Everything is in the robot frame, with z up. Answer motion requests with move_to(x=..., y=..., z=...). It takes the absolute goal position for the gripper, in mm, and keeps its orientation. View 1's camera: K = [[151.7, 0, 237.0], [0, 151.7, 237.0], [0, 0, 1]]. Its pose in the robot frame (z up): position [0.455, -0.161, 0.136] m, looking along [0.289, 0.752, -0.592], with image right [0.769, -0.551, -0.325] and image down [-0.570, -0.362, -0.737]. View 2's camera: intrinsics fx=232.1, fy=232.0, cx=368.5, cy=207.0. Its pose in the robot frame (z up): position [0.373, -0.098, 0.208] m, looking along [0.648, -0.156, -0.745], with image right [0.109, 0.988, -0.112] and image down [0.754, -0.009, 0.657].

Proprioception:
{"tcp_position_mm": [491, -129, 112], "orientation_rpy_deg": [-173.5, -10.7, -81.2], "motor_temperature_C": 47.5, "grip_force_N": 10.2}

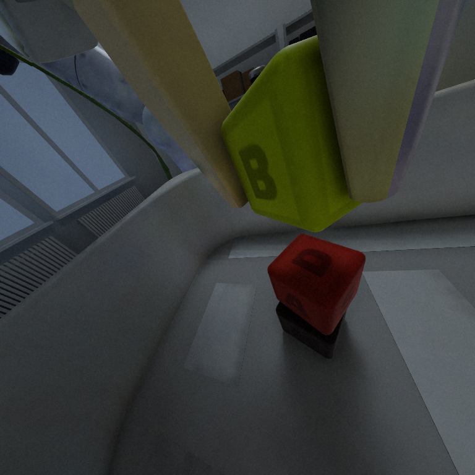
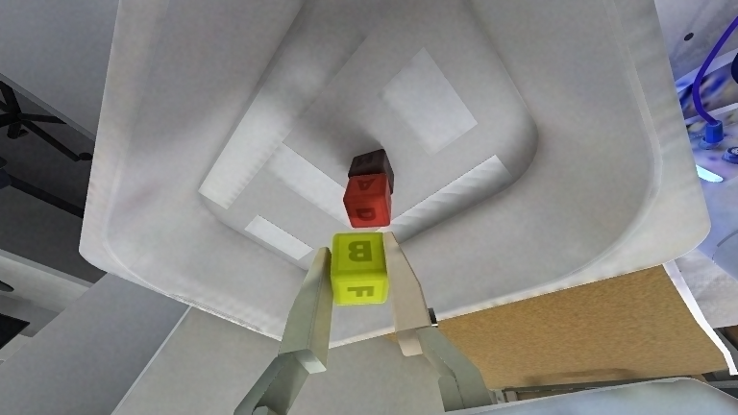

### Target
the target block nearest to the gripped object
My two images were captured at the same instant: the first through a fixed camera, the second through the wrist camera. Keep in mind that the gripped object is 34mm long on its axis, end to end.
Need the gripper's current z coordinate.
112
